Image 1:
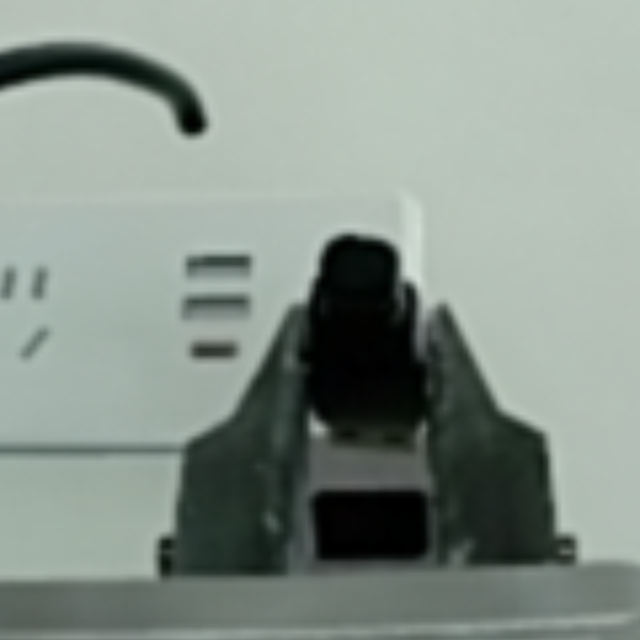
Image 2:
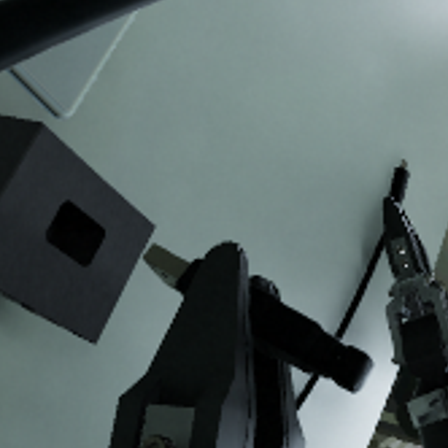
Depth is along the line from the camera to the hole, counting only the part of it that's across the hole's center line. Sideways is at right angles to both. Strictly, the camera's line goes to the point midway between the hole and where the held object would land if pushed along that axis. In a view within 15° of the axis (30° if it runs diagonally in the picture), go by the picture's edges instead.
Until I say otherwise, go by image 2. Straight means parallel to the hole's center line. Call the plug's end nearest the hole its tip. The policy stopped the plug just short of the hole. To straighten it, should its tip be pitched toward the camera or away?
Its tip should be pitched toward the camera.
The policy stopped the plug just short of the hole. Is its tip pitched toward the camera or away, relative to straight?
Its tip is pitched away from the camera.
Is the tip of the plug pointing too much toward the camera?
No
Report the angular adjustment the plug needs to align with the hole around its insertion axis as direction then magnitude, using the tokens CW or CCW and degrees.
CCW 7.3
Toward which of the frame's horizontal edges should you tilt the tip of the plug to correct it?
Toward the bottom edge
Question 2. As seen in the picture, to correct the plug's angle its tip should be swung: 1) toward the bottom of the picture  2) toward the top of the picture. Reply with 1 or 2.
1
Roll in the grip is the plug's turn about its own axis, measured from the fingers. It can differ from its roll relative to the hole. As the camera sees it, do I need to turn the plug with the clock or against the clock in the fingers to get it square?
against
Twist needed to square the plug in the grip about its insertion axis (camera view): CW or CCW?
CCW
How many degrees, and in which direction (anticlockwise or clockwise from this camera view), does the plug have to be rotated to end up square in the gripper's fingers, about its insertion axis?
7.6°, anticlockwise
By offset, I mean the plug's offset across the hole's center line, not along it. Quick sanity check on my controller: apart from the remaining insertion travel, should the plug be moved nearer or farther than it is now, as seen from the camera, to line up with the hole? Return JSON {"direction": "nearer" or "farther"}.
{"direction": "nearer"}
